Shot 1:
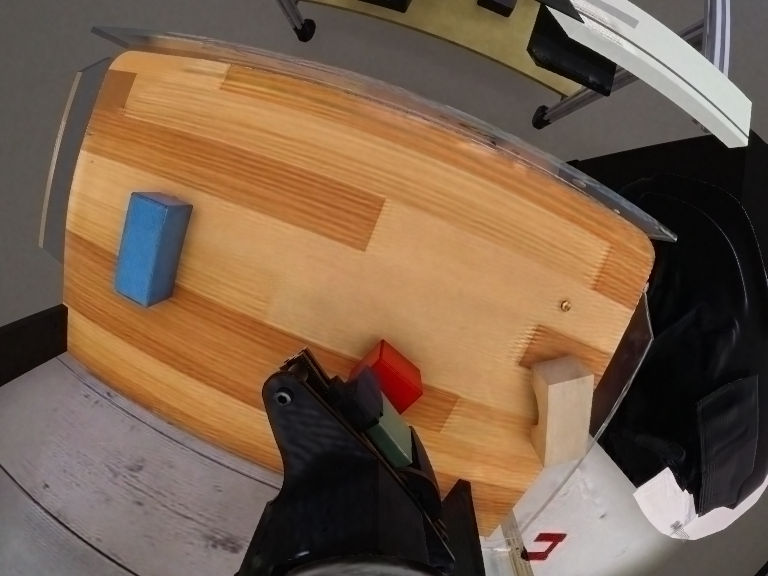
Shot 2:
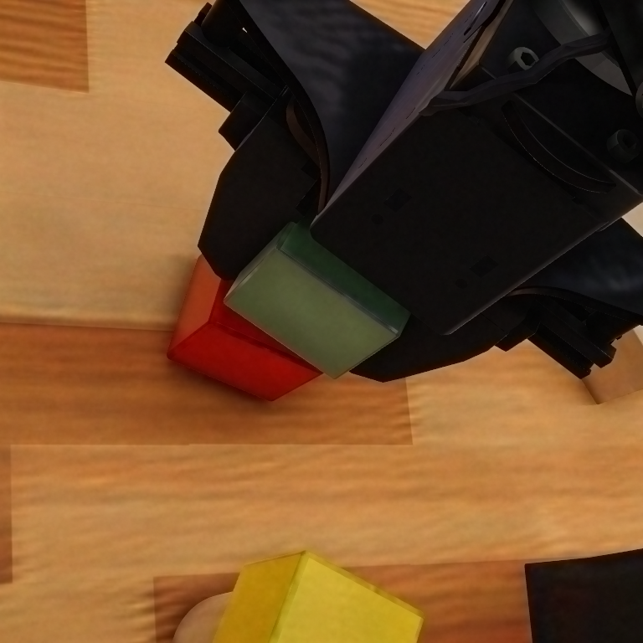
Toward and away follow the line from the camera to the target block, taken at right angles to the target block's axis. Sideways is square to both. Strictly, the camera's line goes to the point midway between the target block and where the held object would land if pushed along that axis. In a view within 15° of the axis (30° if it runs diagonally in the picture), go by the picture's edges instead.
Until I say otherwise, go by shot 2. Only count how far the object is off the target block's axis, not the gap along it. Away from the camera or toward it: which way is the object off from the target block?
toward

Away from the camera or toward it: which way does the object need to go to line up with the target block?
away

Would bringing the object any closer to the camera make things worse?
Yes

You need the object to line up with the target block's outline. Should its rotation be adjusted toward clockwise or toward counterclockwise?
It should be adjusted toward counterclockwise.

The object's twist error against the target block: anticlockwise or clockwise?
The twist error is clockwise.

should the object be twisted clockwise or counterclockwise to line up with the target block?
counterclockwise

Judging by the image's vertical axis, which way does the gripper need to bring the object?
Up

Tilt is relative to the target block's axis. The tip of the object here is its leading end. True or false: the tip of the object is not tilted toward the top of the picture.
True

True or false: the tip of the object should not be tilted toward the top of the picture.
False

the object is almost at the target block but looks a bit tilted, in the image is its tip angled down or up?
its tip is angled down.
